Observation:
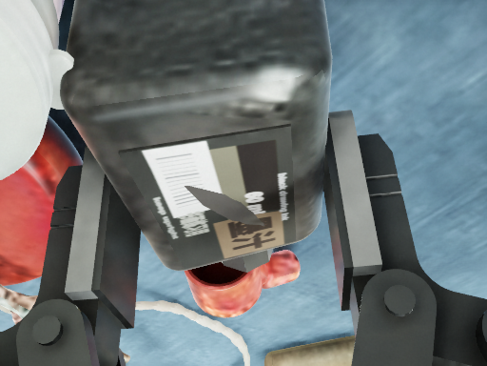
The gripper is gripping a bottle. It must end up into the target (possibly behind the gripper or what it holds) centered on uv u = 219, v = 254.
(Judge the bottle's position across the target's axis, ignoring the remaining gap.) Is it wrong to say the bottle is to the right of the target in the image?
No

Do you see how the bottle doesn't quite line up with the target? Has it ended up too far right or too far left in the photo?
It's ended up too far right.

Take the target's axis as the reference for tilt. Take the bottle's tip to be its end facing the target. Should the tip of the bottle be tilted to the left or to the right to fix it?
The tip should be tilted to the left.

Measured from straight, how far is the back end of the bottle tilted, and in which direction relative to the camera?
10°, toward the camera

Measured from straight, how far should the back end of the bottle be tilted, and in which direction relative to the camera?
10°, away from the camera

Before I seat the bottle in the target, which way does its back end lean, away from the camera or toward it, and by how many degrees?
Toward the camera, by 10 degrees.
